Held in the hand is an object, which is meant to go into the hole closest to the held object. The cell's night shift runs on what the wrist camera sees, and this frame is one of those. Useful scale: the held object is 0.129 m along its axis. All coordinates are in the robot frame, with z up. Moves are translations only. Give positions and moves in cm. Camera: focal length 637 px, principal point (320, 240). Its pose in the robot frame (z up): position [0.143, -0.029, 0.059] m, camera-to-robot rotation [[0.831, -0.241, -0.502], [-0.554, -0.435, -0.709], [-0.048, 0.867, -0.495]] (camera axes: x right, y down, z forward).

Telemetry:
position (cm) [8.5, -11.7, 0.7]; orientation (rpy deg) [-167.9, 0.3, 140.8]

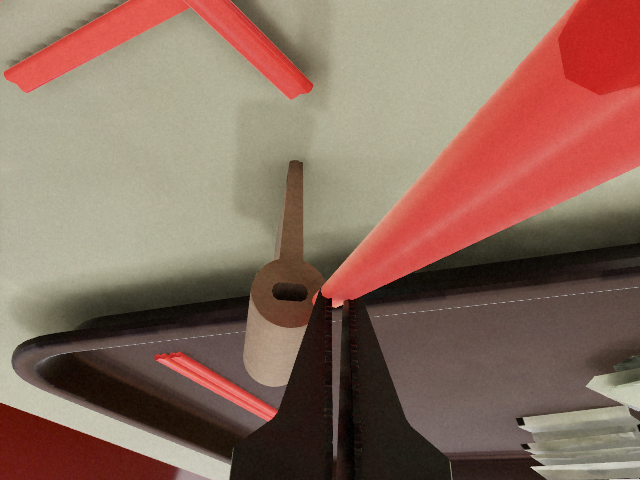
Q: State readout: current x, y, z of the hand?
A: [8.5, -11.7, 0.7]
